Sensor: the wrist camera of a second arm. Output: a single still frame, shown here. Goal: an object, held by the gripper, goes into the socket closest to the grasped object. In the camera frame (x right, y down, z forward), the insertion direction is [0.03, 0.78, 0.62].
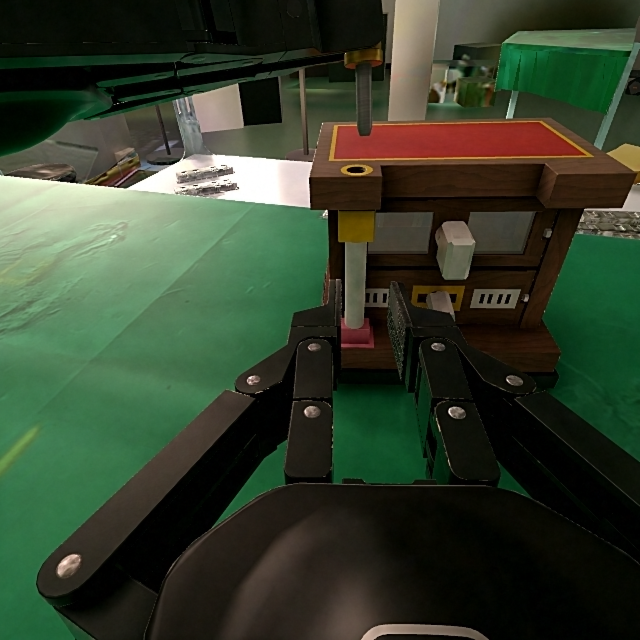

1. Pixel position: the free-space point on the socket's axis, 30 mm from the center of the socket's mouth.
(358,86)

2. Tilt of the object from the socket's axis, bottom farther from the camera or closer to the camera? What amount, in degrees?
16° closer

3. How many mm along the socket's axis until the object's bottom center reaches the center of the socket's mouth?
12.5 mm

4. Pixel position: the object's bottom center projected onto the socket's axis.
(357,137)

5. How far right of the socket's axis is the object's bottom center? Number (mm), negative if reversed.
2.9

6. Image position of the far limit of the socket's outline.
(356,166)

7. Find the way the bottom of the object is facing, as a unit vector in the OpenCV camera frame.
[0.06, 0.92, 0.38]

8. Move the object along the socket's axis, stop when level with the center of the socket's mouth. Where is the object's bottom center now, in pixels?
(363,168)

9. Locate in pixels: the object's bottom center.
(364,136)

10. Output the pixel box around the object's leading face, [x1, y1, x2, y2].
[358, 135, 371, 136]

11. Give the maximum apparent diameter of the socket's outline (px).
18

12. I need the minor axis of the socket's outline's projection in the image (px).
6

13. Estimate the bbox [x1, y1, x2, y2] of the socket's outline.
[347, 166, 365, 172]

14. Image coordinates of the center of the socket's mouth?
(356,169)
